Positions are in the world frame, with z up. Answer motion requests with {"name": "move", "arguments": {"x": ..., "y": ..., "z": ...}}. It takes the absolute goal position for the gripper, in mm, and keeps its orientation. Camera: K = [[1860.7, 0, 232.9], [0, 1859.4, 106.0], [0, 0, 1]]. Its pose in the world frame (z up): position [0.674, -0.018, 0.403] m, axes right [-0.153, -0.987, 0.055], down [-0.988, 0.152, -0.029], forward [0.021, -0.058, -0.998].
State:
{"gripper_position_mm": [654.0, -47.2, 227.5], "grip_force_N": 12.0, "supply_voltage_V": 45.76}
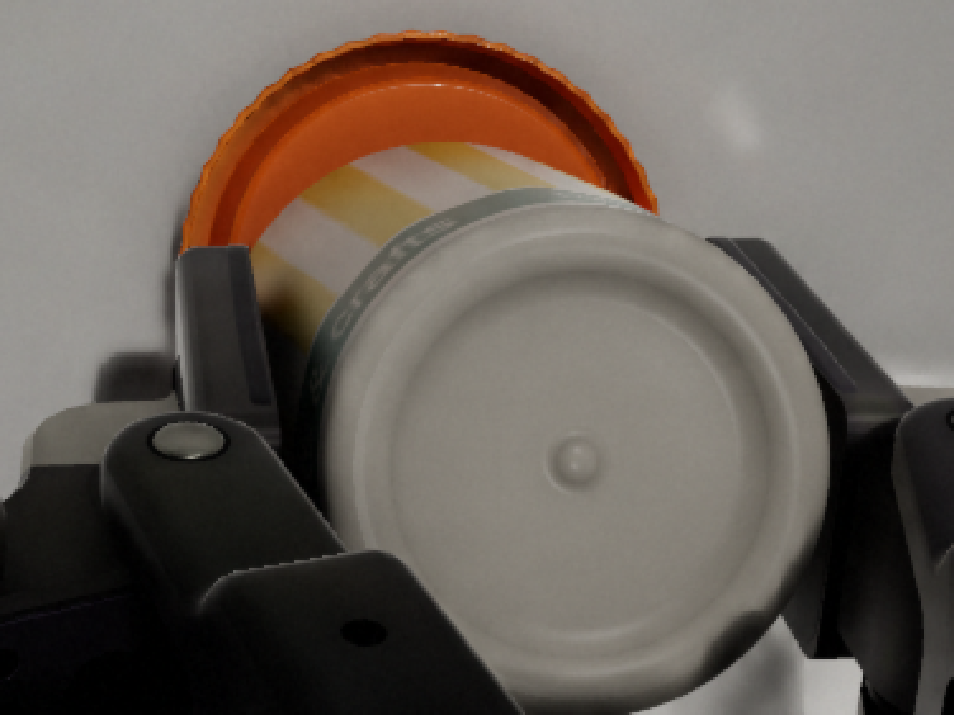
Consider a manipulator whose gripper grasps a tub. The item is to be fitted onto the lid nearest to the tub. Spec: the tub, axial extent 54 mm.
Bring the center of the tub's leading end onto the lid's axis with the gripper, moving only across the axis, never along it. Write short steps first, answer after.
Now at [654.0, -47.2, 227.5]
Move by [9.1, -0.4, 0.0]
x: 654.0 + 9.1 = 663.1
y: -47.2 - 0.4 = -47.6
z: 227.5 + 0.0 = 227.5
Answer: {"name": "move", "arguments": {"x": 663.1, "y": -47.6, "z": 227.5}}
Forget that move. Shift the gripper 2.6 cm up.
{"name": "move", "arguments": {"x": 654.0, "y": -47.2, "z": 253.5}}
